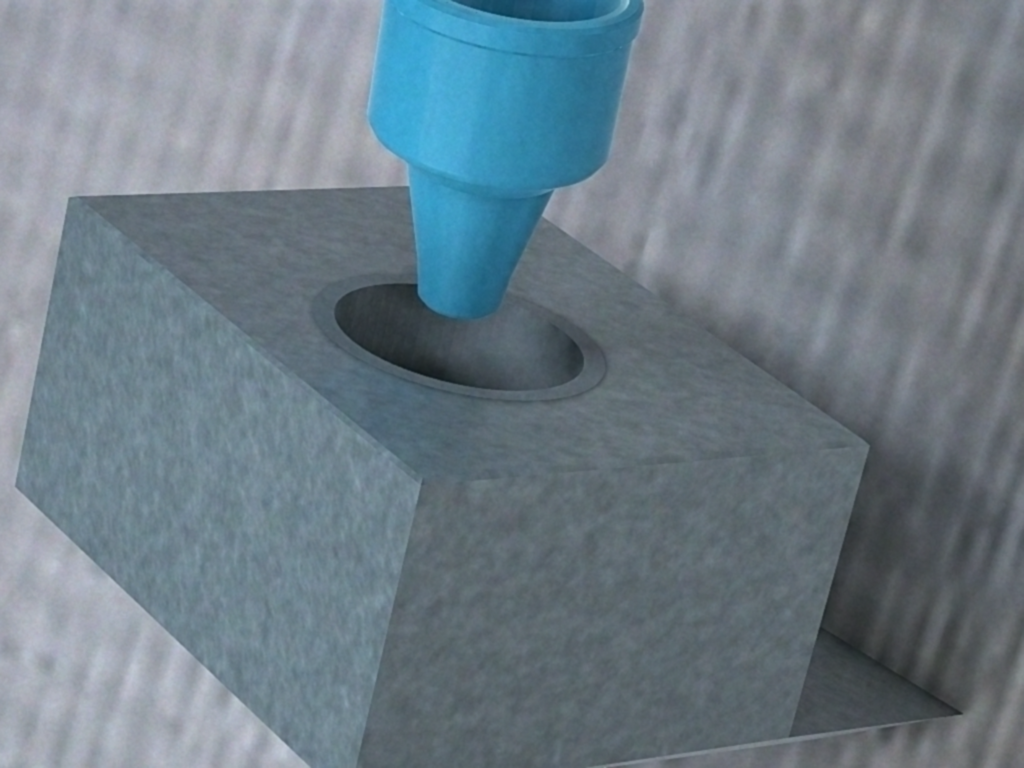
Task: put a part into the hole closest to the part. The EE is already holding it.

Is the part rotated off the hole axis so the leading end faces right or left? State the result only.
Right
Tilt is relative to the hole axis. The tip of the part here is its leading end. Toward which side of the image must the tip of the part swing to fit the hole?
Left
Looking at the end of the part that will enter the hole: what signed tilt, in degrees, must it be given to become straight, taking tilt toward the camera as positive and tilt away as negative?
3.7°
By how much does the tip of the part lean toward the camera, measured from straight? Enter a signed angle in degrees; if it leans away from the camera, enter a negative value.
-3.7°
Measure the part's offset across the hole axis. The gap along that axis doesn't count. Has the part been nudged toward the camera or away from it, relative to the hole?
Toward it
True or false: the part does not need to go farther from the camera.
False
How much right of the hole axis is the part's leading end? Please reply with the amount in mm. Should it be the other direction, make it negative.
-1.2
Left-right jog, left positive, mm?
-1.2 mm
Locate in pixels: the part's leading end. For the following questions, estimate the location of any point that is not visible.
(458, 303)
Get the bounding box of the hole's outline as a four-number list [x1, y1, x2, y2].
[334, 283, 583, 390]
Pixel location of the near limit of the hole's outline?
(448, 382)
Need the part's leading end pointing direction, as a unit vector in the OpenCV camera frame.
[-0.16, 0.89, 0.43]
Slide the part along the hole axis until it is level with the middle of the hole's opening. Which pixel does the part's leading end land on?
(450, 337)
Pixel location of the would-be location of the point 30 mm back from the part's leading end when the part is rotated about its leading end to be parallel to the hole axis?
(504, 100)
